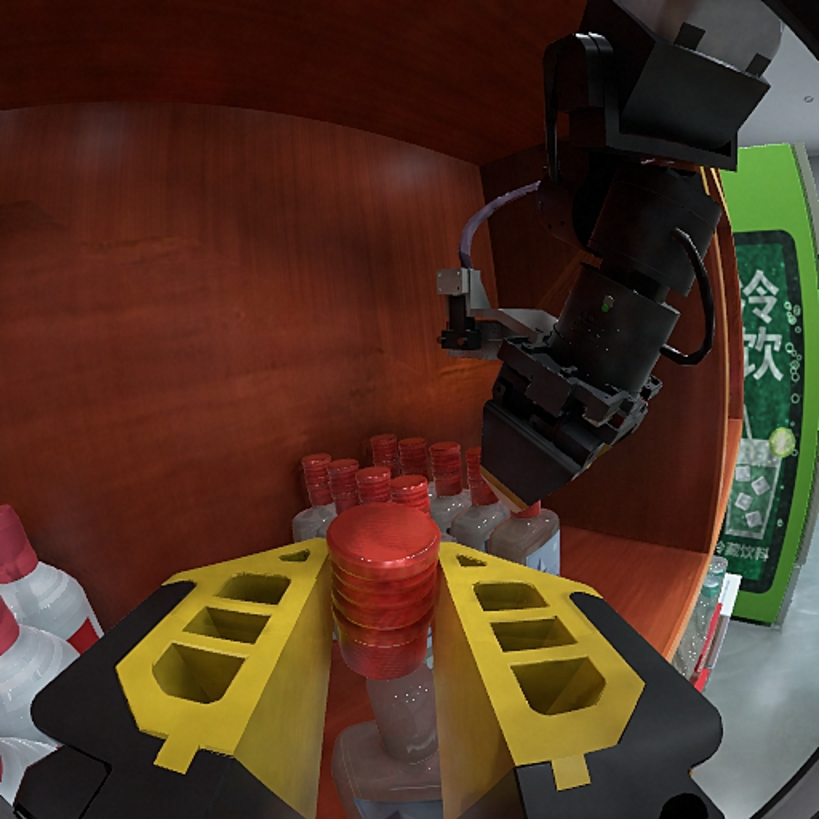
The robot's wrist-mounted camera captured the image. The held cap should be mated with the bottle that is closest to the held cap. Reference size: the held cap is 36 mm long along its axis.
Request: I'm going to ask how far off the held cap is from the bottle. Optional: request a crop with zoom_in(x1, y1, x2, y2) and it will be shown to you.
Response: zoom_in(270, 450, 590, 770)
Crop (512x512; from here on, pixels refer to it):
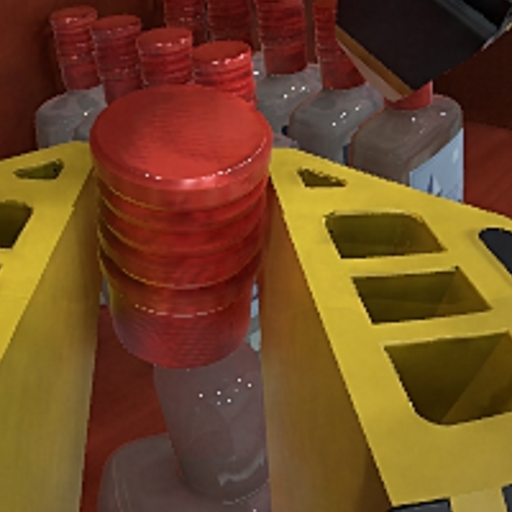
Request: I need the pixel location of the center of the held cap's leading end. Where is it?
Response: (181, 318)
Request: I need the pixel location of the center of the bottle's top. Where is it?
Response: (206, 368)
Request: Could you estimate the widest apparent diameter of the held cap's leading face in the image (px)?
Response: 137 px
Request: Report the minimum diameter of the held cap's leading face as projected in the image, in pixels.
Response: 100 px
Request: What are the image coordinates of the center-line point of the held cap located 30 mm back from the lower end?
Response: (180, 168)
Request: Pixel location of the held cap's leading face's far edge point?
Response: (173, 271)
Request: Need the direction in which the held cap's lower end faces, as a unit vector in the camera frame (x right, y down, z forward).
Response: [-0.03, 0.95, 0.30]
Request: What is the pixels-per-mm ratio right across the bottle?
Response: 5.9
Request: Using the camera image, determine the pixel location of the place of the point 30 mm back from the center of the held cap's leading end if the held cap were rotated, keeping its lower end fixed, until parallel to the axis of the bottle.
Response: (149, 152)
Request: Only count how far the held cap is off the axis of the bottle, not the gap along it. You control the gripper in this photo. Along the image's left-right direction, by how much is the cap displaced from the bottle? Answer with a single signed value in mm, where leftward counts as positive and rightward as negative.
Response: +2.3 mm
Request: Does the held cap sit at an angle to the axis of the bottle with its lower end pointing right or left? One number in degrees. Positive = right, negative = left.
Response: -7
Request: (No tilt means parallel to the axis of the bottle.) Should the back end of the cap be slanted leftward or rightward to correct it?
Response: It should be slanted leftward.
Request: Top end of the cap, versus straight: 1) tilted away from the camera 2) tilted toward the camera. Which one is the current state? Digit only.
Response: 2
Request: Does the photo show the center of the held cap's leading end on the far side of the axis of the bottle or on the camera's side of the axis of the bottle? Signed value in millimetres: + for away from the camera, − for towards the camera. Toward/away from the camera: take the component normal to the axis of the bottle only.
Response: -4.1
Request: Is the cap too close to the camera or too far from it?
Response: Too close
